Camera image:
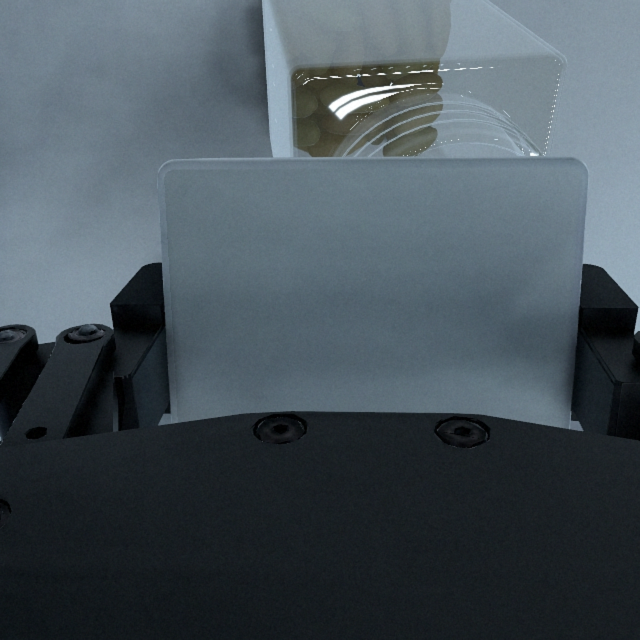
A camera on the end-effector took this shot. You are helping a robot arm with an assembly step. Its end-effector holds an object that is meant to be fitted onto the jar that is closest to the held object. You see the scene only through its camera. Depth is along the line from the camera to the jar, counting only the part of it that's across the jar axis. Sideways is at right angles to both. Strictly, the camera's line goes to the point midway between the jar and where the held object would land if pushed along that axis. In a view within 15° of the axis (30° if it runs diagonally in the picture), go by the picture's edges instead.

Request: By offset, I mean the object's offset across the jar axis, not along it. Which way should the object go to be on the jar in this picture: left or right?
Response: right

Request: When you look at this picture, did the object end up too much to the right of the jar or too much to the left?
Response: left
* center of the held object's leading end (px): (368, 325)
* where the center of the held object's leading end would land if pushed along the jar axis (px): (353, 273)
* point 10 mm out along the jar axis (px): (466, 277)
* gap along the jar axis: 0.0166 m
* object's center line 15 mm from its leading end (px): (367, 347)

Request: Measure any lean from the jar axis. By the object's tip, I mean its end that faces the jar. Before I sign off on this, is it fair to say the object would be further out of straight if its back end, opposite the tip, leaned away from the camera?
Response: No
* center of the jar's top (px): (451, 248)

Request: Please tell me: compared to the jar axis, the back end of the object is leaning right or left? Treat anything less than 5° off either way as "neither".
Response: neither
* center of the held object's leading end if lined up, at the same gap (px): (477, 297)
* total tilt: 25.9°
